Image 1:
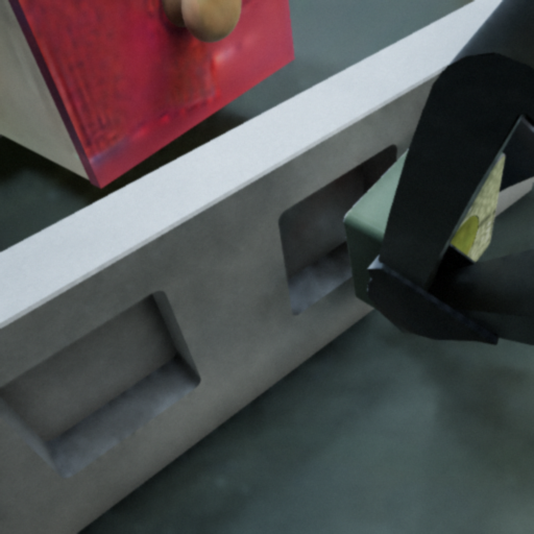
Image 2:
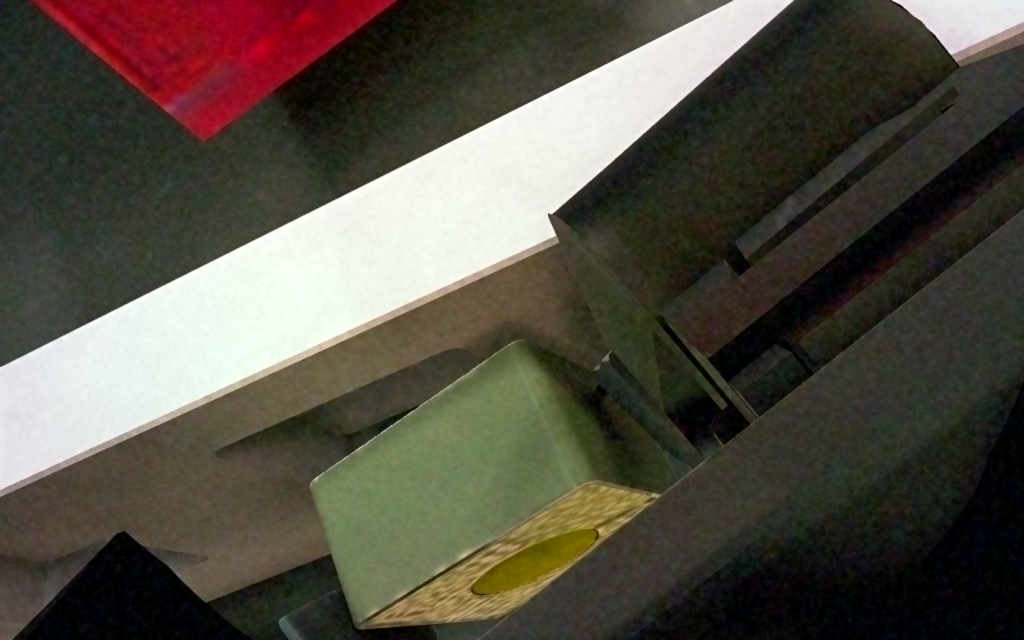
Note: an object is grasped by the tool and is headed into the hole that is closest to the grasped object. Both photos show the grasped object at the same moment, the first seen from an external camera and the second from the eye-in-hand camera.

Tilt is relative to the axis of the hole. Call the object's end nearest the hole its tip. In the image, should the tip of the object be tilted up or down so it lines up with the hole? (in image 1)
up

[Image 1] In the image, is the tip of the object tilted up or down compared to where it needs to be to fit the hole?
down

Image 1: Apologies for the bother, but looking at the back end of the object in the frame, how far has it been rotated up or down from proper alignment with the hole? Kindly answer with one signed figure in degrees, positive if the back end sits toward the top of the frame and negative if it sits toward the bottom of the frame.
+6°

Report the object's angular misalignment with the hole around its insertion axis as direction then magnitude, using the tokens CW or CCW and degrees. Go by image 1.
CCW 8

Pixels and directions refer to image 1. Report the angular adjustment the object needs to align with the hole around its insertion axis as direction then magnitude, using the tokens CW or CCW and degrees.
CW 8

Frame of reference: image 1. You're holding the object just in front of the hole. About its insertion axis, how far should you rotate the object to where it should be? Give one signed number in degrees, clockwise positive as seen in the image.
+8°

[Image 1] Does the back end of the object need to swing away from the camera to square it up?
No

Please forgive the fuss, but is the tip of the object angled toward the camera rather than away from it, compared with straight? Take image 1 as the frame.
Yes

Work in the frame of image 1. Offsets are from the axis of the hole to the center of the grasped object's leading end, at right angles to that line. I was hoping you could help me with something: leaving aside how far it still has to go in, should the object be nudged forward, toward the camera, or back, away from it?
forward

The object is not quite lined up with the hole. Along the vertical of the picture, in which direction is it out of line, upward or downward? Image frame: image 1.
Upward
